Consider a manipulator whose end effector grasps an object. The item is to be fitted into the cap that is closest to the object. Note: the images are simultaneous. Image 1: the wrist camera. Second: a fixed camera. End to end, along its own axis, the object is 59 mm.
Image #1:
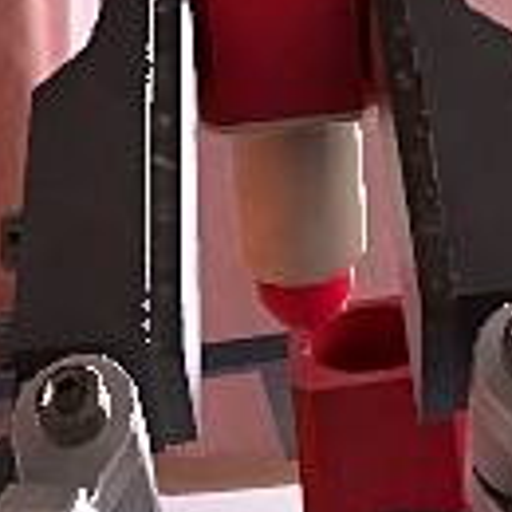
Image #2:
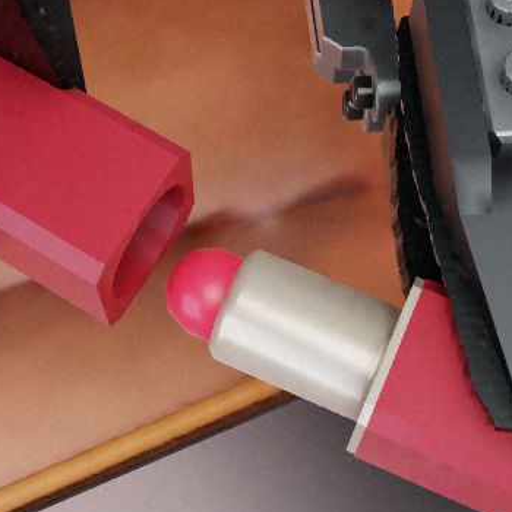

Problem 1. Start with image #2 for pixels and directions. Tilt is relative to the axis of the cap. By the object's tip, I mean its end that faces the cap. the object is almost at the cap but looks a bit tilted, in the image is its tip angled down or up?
its tip is angled down.
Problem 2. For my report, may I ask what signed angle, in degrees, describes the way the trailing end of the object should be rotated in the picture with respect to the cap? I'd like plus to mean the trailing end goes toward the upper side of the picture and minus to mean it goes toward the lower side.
-7°
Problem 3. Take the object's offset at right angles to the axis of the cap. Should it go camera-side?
Yes.
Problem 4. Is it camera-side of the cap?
No.
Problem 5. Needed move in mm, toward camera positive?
7.3 mm
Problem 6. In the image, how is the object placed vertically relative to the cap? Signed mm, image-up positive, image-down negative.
-2.4 mm
